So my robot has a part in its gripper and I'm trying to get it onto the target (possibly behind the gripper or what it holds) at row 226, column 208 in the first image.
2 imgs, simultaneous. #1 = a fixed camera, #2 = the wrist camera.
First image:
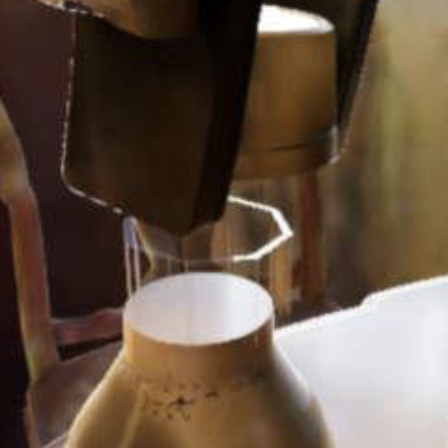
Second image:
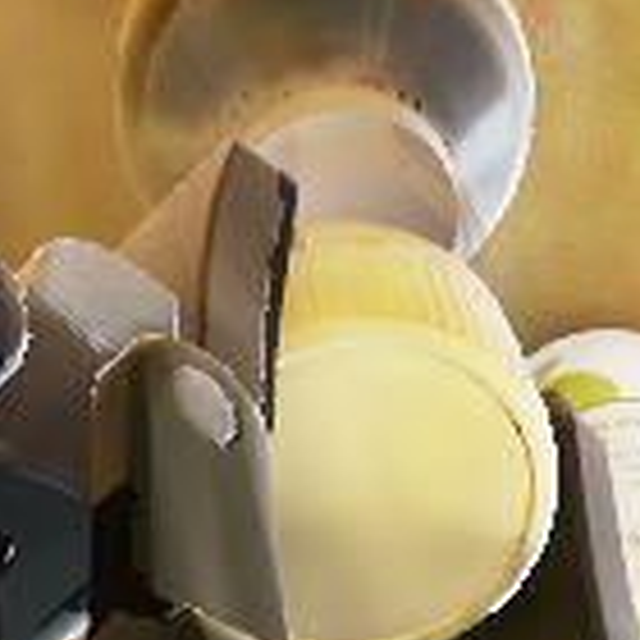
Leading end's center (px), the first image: [230, 145]
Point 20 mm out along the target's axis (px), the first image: [206, 111]
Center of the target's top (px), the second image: [351, 293]
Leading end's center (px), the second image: [331, 392]
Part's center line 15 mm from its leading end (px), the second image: [347, 474]
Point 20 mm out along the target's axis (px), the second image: [368, 384]
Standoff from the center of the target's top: 0.0152 m
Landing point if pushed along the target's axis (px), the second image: [321, 323]
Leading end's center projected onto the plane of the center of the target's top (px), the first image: [230, 232]
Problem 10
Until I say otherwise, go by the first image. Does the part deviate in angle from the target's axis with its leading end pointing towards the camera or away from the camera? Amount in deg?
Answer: 1° towards
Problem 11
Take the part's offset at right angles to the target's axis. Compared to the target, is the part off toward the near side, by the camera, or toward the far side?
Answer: Toward the near side, 2.4 mm.
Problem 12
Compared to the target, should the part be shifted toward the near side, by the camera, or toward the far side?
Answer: Toward the far side, 2.4 mm.
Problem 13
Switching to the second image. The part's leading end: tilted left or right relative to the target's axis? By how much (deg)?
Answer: 1° left
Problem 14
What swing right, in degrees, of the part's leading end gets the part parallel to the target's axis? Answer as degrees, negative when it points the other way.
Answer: 1
